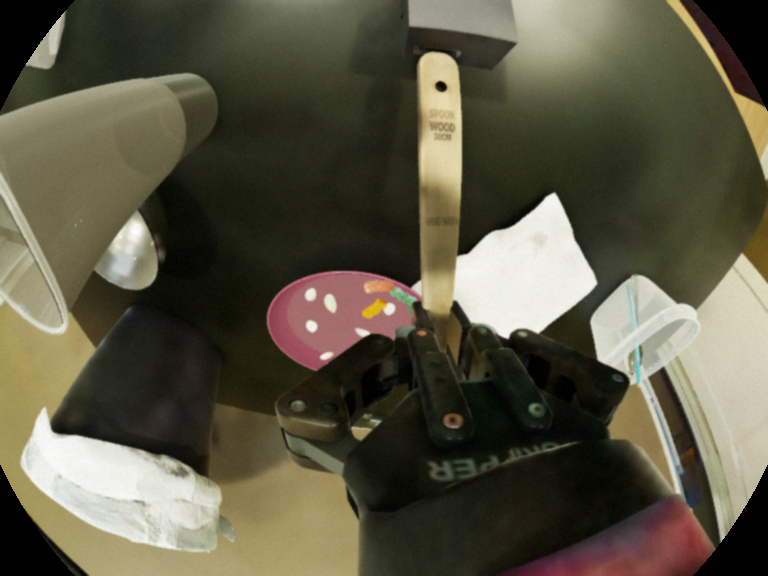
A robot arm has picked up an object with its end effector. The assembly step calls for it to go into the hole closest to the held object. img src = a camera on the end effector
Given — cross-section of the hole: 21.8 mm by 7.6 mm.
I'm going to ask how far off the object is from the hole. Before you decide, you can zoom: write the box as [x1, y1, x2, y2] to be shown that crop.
[330, 20, 520, 210]
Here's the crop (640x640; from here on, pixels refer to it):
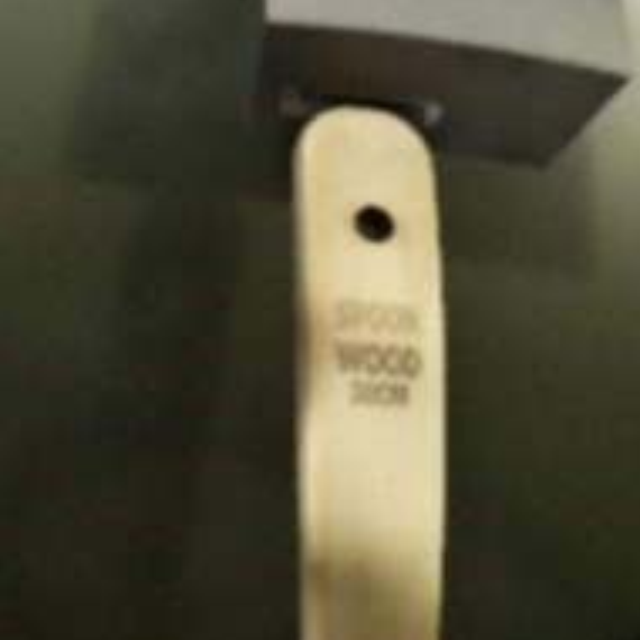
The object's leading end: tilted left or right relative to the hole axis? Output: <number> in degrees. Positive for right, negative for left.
-1
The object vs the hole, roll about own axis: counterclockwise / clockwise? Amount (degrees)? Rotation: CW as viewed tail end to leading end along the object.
Clockwise, 8°
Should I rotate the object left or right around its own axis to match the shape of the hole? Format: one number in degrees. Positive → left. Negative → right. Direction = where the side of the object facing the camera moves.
8
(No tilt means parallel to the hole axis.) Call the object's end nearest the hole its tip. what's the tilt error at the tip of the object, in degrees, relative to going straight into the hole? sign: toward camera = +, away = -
+4°
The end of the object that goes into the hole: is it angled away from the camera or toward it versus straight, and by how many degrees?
Toward the camera, 4°
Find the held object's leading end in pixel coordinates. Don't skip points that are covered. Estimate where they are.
[359, 114]
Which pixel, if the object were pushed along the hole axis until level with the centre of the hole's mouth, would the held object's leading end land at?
[359, 108]
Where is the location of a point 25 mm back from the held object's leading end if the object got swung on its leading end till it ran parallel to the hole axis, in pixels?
[364, 254]
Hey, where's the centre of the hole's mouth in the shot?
[360, 108]
